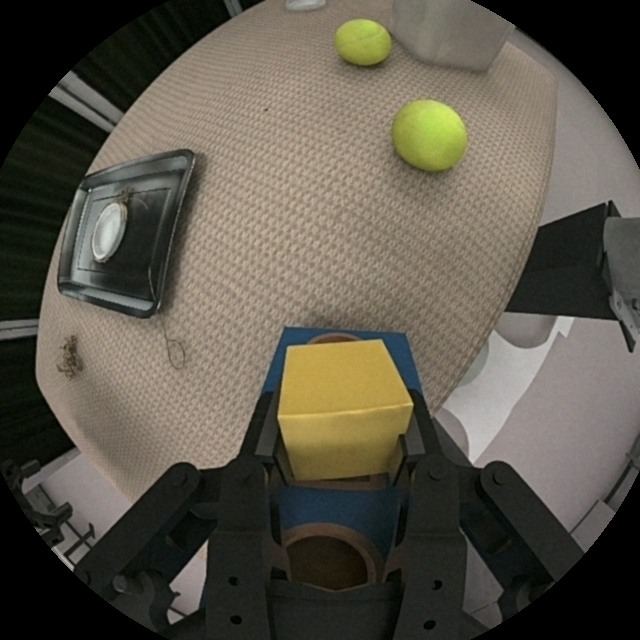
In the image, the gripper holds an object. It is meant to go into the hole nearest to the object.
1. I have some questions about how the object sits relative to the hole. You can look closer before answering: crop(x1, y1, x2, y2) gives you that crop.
crop(250, 380, 470, 600)
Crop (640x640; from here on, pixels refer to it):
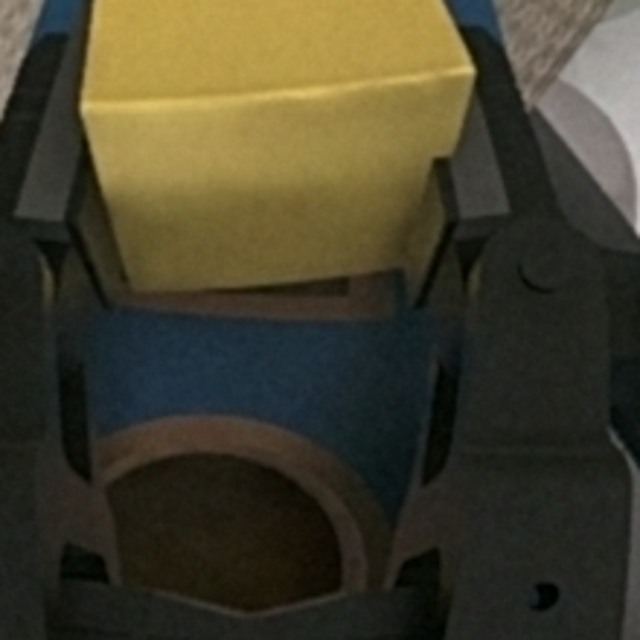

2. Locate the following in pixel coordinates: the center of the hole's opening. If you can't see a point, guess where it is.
(240, 179)

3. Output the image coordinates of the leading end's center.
(264, 175)

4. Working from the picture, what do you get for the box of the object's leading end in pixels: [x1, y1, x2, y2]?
[130, 73, 421, 294]

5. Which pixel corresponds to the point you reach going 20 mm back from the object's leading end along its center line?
(264, 78)

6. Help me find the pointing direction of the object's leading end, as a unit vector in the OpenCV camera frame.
[0.06, 0.90, 0.43]

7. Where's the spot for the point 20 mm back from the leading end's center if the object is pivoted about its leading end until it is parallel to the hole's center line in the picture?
(275, 96)

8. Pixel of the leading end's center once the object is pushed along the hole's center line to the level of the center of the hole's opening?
(261, 196)

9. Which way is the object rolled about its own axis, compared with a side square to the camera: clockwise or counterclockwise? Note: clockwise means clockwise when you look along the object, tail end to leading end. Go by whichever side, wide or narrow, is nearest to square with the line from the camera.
Counterclockwise

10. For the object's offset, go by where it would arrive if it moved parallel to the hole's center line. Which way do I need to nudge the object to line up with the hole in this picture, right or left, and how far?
Left, 3 mm

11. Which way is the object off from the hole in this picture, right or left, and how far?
Right, 3 mm

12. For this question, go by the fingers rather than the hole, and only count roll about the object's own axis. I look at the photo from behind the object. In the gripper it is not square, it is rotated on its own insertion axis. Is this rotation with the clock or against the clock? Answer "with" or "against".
against

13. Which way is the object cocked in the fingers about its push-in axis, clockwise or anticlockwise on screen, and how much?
anticlockwise, 6°

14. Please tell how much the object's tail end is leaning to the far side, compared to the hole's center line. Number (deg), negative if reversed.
7

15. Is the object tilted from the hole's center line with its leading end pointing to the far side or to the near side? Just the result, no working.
Near side

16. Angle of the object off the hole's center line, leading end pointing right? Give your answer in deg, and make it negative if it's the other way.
5

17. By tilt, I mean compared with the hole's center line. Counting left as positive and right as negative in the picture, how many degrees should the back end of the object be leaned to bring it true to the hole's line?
-5°

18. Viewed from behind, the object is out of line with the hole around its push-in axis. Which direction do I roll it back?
Clockwise

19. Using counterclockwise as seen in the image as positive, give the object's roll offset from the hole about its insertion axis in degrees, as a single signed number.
8

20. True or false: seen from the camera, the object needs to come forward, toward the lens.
False

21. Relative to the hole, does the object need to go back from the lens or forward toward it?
Back from the lens, 3 mm.
